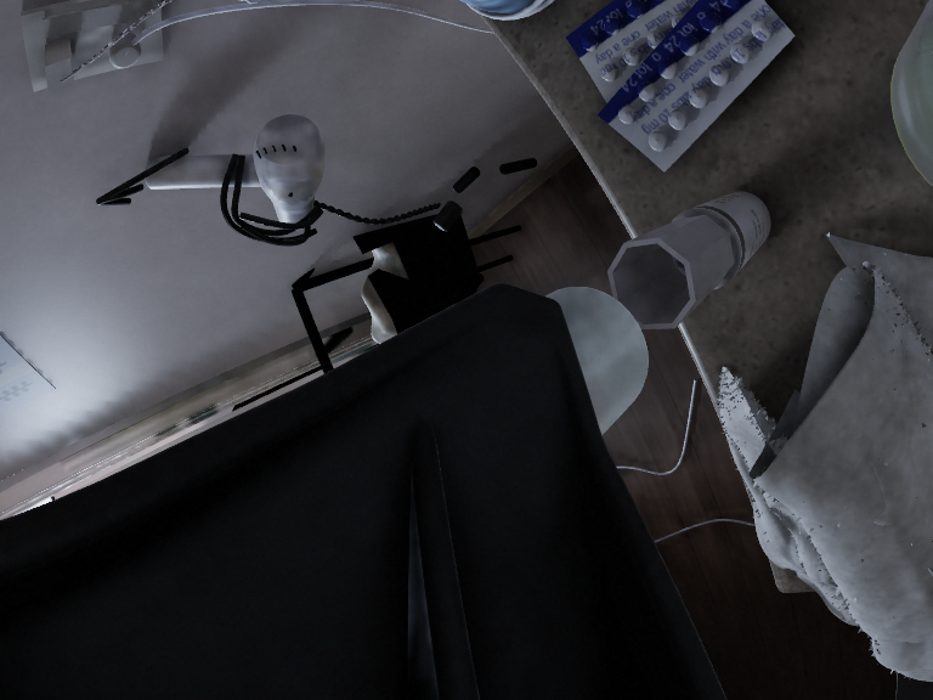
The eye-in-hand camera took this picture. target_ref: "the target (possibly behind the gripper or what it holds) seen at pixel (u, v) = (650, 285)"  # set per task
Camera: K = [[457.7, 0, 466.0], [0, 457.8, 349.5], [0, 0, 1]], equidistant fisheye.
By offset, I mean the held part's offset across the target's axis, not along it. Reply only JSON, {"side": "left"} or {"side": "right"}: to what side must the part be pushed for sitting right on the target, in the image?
{"side": "right"}

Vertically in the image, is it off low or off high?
Low
